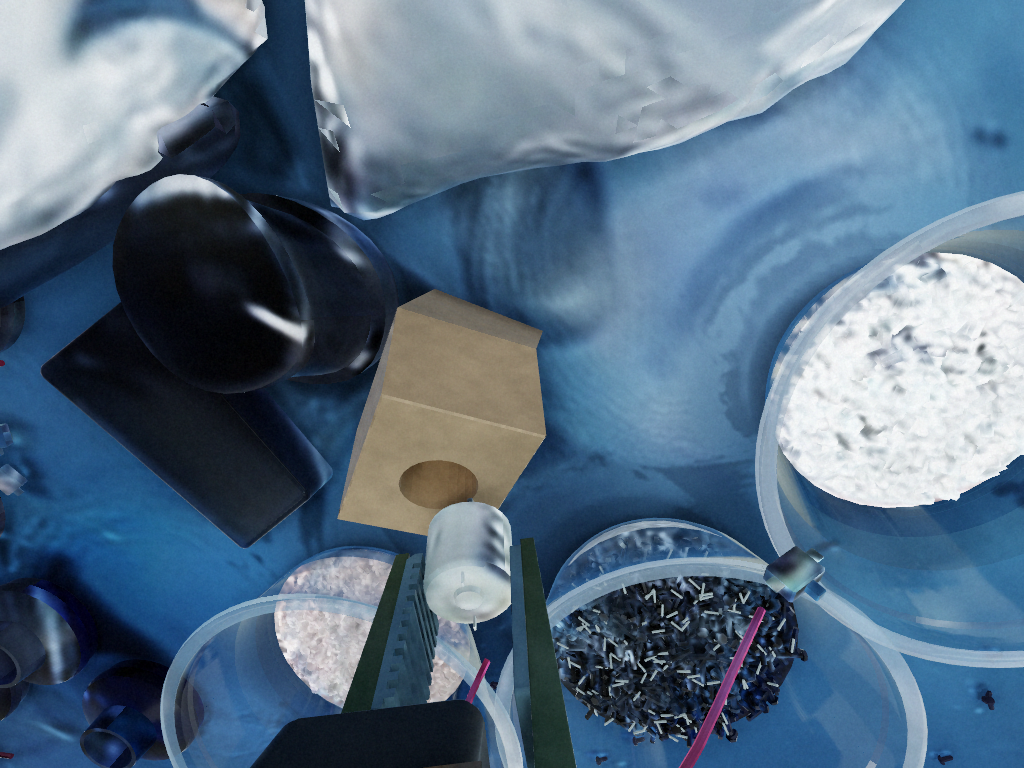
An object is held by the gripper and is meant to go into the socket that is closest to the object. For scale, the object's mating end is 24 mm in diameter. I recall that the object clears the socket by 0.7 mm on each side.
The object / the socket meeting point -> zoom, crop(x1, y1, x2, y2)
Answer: crop(230, 278, 720, 768)
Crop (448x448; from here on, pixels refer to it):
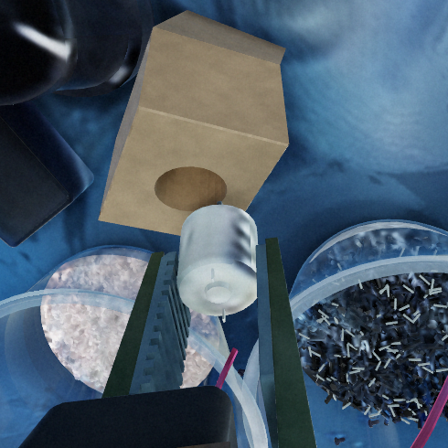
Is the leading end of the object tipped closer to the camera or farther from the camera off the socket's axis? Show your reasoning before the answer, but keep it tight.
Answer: If it were straight, the object would be seen about 54° from end-on
It's seen about 42° from end-on
Its rear end leans 54 - 42 = 12° closer to the camera, so its leading end points farther from the camera
=> Farther
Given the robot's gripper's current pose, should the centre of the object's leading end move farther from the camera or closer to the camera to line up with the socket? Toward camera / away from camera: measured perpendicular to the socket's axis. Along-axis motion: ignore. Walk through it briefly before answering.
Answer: Leading end at (219, 202), socket at (190, 190)
Gap along the axis ≈ 6.7 mm
Pushed straight in, it lands at (219, 186)
Its miss has a component of 3.8 px closer to the camera
Scale that way ≈ 1.78 px/mm
Offset = 3.8 / 1.78 = 2.1 mm
=> Farther
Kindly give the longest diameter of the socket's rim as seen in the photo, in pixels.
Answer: 73 px
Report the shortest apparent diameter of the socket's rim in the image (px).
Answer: 45 px
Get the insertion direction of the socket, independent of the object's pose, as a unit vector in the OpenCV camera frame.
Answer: [-0.04, -0.67, 0.74]
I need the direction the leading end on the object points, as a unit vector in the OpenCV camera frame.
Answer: [-0.05, -0.51, 0.86]
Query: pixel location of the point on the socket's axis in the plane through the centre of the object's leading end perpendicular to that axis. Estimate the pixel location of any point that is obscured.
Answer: (189, 205)
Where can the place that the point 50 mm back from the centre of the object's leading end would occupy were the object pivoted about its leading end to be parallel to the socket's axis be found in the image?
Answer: (217, 356)
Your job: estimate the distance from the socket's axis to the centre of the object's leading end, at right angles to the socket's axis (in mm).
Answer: 10.3 mm
